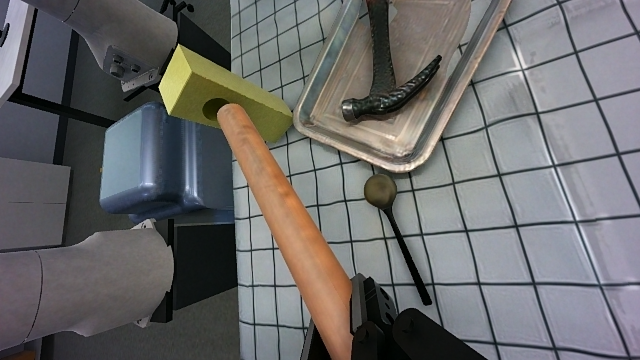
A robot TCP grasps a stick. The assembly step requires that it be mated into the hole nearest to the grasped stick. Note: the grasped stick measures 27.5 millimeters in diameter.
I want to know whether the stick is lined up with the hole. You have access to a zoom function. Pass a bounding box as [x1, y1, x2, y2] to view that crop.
[150, 50, 320, 220]
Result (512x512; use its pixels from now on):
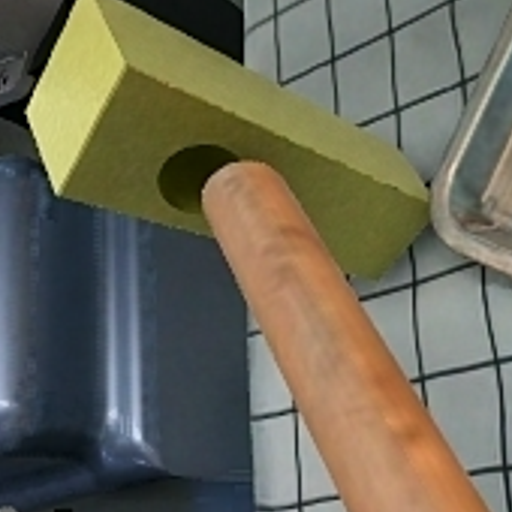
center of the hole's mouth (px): (204, 180)
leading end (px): (246, 198)
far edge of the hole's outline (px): (220, 210)
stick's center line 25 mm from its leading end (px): (269, 241)
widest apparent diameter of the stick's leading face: 87 px
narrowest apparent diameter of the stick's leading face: 74 px
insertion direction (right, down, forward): [-0.51, -0.78, 0.37]
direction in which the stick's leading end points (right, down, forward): [-0.51, -0.69, 0.51]
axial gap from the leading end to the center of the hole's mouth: 19 mm
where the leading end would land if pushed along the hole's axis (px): (226, 161)
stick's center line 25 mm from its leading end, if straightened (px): (274, 250)
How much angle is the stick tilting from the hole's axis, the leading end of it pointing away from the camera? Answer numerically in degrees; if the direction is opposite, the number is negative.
9
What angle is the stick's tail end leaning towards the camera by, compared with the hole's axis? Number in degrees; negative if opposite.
9
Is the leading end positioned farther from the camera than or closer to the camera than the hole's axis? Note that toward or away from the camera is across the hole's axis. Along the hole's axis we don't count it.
closer
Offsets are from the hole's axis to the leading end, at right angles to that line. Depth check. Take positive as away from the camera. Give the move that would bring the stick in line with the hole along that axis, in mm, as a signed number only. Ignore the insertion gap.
+4
